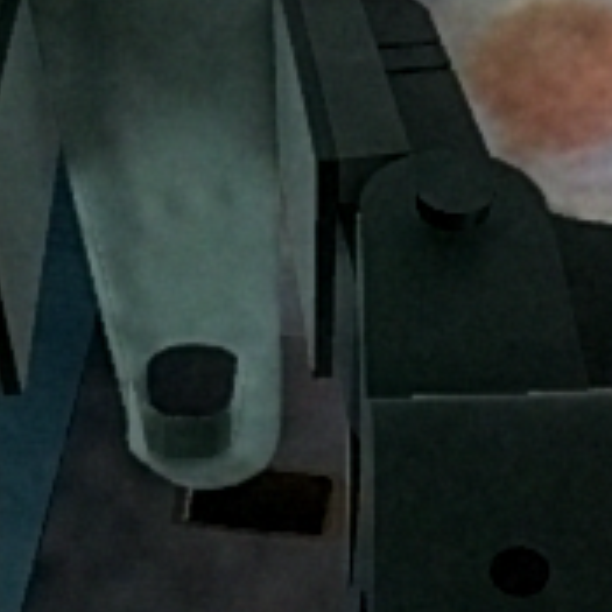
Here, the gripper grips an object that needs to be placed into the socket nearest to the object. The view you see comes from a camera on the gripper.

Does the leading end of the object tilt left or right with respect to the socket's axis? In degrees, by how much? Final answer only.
right, 8°

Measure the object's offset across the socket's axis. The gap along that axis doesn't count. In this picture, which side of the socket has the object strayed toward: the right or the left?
It has strayed toward the left.

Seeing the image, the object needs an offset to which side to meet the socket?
The right
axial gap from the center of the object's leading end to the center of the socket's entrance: 0.008 m
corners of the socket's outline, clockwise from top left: x=193, y=461, x=335, y=476, x=330, y=537, x=183, y=521
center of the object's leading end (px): x=211, y=468

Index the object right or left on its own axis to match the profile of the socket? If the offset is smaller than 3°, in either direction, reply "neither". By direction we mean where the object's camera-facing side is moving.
left
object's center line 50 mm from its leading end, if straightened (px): x=241, y=194
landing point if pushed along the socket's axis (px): x=208, y=500

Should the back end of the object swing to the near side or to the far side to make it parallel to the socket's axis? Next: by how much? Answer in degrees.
near side, 4°

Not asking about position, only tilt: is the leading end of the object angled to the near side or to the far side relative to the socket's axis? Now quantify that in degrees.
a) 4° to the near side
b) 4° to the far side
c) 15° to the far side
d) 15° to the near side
a
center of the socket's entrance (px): x=261, y=499
